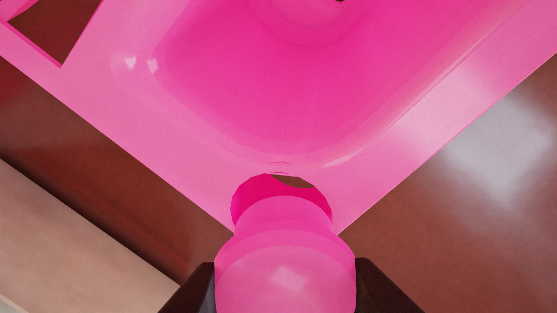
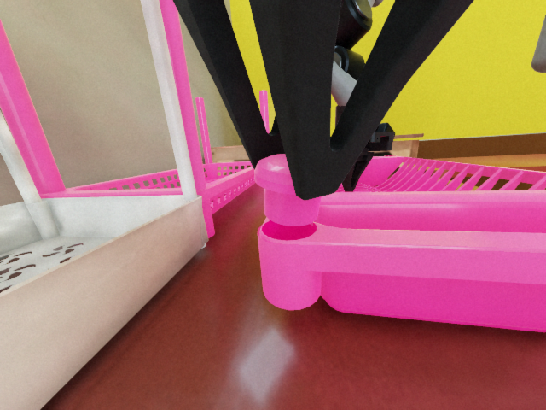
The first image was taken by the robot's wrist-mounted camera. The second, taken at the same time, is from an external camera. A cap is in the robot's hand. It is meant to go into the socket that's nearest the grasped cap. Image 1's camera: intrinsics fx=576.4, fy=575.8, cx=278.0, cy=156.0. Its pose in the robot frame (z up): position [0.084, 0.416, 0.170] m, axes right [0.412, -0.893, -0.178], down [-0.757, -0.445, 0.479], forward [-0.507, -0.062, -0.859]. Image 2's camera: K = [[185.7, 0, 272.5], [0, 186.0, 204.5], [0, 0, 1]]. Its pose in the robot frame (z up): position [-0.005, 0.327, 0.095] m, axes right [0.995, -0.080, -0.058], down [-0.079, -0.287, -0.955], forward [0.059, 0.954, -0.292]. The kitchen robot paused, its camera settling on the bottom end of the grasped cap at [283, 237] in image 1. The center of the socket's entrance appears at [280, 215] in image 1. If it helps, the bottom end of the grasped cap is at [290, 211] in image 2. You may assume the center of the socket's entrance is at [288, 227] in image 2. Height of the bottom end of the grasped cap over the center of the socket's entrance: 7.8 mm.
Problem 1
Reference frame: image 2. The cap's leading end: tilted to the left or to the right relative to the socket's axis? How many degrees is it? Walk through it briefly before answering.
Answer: Leading end at [290, 211]
10 mm back along its center line: [292, 189]
If it were straight, that would be at [290, 187]
The difference has a component of 2.6 px to the right
At about 2.55 px/mm, that's 2.6 / 2.55 = 1.0 mm
Its tail end leans asin(1.0 / 10) = 6° that way, so its leading end points to the left
Answer: Left, 6°
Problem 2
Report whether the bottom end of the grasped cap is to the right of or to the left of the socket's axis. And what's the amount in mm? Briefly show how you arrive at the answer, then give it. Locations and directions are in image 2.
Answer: Leading end at [290, 211], socket at [288, 227]
Gap along the axis ≈ 7.8 mm
Pushed straight in, it lands at [291, 228]
Its miss has a component of 2.3 px to the right
Scale that way ≈ 2.33 px/mm
Offset = 2.3 / 2.33 = 1.0 mm
Answer: Right, 1.0 mm
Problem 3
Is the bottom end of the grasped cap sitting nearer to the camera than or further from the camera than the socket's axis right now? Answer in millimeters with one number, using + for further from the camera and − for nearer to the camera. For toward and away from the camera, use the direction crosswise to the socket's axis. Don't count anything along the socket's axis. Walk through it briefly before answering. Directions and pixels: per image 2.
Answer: Image 2: leading end at [290, 211], socket at [288, 227]
Image 1: leading end at [283, 237], socket at [280, 215]
Let g be the gap along the axis, d the offset away from image 2's camera, and s the offset to the right in image 2
s ≈ 1.0 mm
In image 2 it looks 6.4 mm out along the axis: 0.91 g + 0.41 d = 6.4
In image 1 it looks 2.0 mm across the axis (right is positive): -0.94 d + 0.34 s = 2.0
Solving: g = 7.8 mm, d = -1.8 mm
Answer: -1.8
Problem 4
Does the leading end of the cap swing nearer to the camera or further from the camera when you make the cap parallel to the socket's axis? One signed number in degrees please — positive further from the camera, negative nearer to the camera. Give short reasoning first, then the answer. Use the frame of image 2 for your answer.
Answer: If it were straight, the cap would be seen about 71° from end-on
It's seen about 62° from end-on
Its tail end leans 71 - 62 = 9° nearer to the camera, so its leading end points further from the camera
Answer: -9
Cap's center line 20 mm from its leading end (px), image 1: [285, 301]
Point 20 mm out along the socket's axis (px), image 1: [263, 271]
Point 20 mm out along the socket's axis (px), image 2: [287, 181]
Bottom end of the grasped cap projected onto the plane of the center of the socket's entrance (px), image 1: [289, 217]
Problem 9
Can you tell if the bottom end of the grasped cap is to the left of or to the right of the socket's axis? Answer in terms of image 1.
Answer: Right
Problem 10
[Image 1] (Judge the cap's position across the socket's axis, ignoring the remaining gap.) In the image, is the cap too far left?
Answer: No
